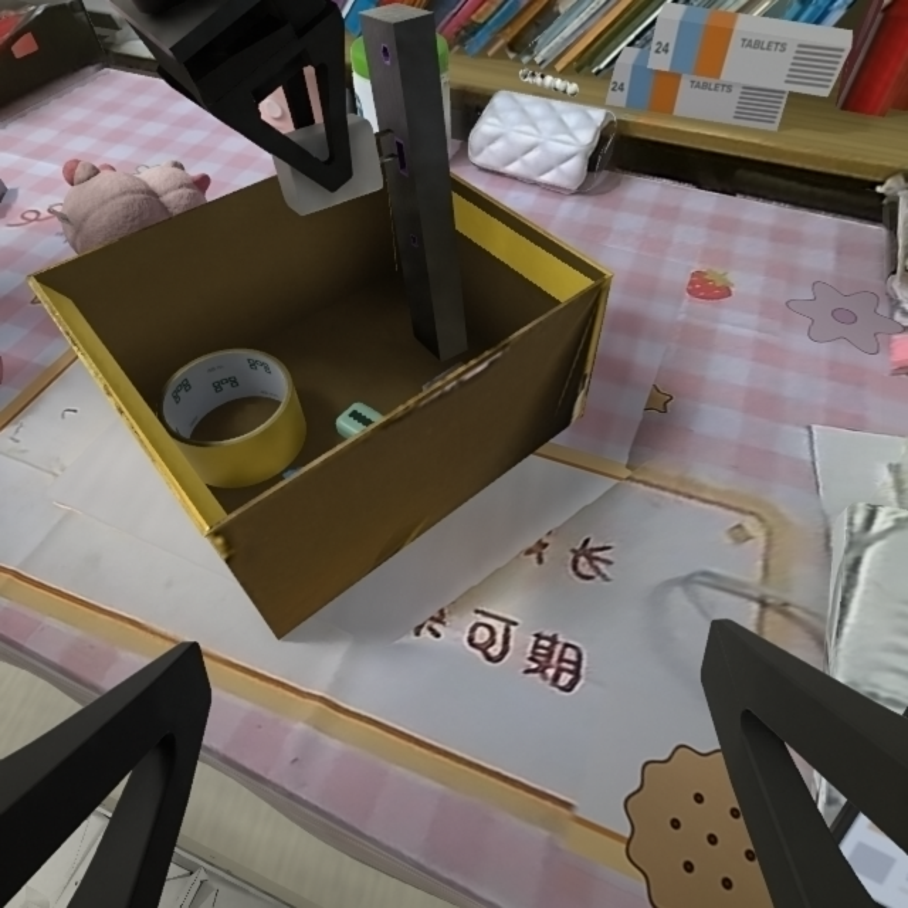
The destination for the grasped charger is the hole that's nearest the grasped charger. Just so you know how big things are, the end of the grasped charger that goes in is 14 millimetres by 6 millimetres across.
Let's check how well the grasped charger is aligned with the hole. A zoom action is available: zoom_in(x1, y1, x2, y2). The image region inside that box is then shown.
zoom_in(310, 70, 460, 220)
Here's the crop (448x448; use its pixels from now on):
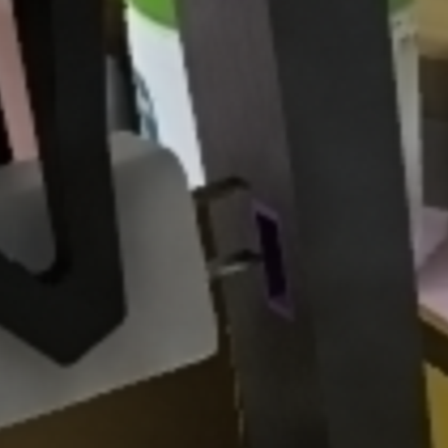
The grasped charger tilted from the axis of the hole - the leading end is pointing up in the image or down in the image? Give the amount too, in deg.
0°
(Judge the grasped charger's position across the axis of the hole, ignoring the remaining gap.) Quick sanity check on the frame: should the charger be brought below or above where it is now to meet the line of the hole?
Below
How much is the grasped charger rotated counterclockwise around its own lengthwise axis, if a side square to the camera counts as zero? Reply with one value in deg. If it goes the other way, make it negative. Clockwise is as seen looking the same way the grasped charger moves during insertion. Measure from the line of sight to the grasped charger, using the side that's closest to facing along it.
-18
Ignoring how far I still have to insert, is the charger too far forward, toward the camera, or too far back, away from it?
It's too far forward.
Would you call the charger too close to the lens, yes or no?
Yes
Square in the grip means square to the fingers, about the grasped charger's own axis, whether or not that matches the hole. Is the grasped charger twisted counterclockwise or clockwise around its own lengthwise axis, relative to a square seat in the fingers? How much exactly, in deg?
6° counterclockwise
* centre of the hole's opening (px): (273, 261)
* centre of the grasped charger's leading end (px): (249, 219)
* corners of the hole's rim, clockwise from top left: (255, 210), (276, 222), (290, 311), (269, 298)
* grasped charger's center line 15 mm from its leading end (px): (176, 242)
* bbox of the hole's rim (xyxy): [255, 210, 290, 311]
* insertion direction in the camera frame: [0.84, -0.44, 0.31]
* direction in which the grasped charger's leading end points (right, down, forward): [0.84, -0.44, 0.33]
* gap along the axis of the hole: 5.0 mm
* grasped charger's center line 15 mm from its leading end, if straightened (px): (176, 243)
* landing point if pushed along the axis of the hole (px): (273, 211)
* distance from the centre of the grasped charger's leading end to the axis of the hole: 10.4 mm
